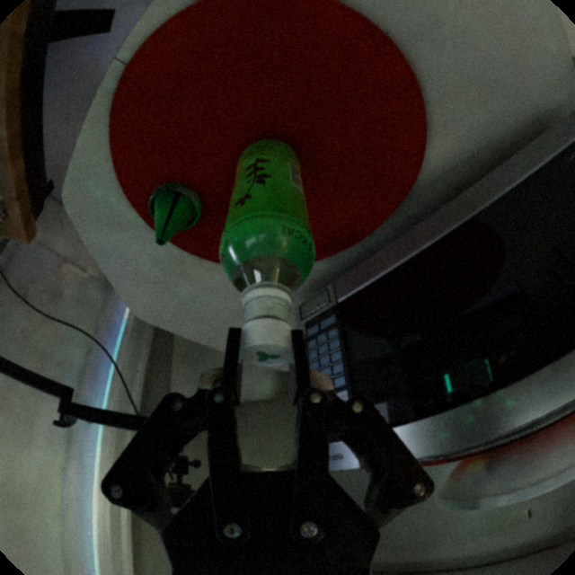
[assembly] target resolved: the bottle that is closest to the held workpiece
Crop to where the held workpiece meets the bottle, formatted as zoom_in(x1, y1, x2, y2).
zoom_in(230, 280, 330, 380)
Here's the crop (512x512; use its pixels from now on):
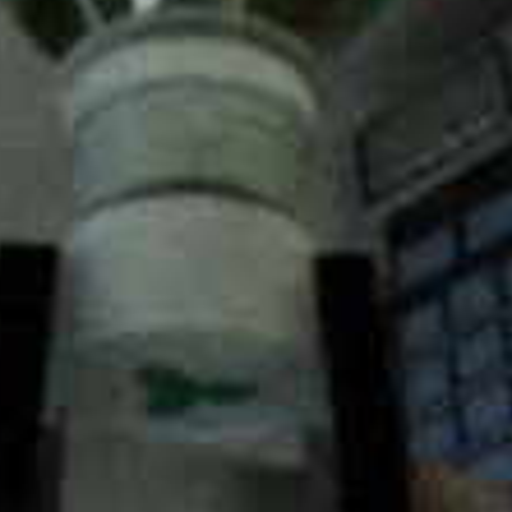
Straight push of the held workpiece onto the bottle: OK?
Not yet. Tilt the held workpiece's back end 2 degrees away from the viewer, pivoting on its leading end. Move the held workpiece 3.2 mm toward the viewer. Then push it straight on.
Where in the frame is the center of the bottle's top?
(191, 234)
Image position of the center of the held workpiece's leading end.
(189, 262)
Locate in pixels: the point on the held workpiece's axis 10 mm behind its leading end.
(189, 340)
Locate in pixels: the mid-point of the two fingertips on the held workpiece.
(190, 306)
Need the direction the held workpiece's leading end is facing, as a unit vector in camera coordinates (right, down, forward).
[-0.04, -0.77, 0.64]
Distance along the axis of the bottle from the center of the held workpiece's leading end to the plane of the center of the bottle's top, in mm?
2.0 mm
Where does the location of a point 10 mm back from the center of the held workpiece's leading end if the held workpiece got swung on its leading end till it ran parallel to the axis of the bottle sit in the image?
(190, 342)
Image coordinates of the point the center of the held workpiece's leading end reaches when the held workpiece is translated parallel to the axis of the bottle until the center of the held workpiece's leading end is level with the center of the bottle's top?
(189, 247)
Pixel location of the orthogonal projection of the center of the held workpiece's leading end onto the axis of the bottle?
(191, 249)
